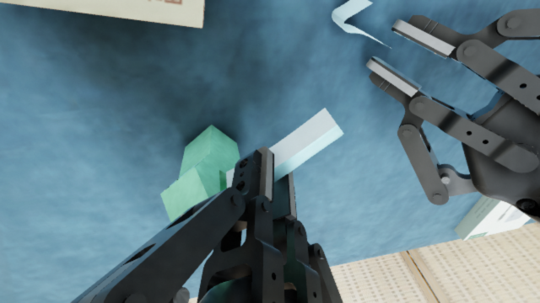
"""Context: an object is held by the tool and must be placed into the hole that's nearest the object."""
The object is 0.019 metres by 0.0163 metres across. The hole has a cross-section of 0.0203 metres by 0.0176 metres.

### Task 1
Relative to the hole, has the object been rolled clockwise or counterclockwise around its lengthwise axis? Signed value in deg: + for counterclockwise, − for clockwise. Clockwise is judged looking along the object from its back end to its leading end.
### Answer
-4
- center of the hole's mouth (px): (229, 186)
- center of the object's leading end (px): (235, 187)
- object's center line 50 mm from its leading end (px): (296, 144)
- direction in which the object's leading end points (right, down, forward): [-0.77, 0.57, 0.29]
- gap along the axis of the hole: 4 mm
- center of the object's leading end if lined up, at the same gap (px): (233, 183)
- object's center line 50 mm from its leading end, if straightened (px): (295, 145)
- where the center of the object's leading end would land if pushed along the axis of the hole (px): (230, 191)
